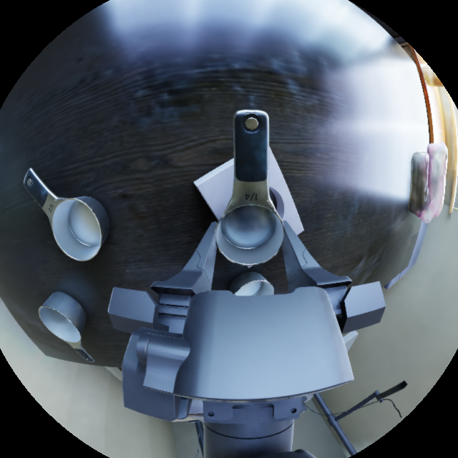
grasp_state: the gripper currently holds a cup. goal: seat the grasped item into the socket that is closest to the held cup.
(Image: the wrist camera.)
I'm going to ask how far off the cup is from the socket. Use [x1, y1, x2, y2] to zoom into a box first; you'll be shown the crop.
[150, 140, 280, 270]
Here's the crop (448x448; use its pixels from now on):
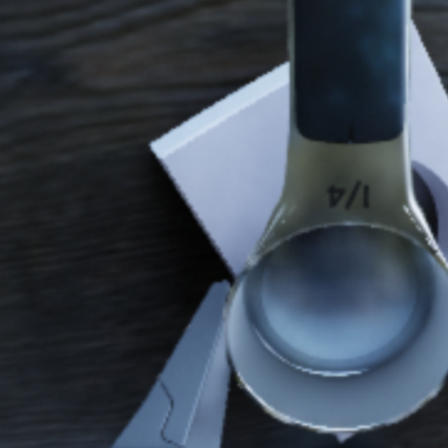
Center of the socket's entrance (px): (382,250)
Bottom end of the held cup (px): (339,291)
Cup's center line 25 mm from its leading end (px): (345,335)
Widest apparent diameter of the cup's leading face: 193 px
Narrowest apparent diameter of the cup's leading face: 174 px
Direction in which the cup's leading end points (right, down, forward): [0.04, -0.45, 0.89]
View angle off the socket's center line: 28 deg
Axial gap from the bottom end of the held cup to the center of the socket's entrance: 13.9 mm
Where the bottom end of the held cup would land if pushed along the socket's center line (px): (323,276)
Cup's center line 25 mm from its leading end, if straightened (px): (374,324)

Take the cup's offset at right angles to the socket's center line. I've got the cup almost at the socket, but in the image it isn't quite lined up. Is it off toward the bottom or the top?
bottom

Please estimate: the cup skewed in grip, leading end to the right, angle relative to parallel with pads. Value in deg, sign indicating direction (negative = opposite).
0

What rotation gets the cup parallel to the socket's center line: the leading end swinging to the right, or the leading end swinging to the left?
Left

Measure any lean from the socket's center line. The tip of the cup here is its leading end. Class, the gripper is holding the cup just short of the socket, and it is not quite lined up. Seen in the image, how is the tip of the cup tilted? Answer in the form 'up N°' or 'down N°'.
up 6°
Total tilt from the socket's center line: 17 deg
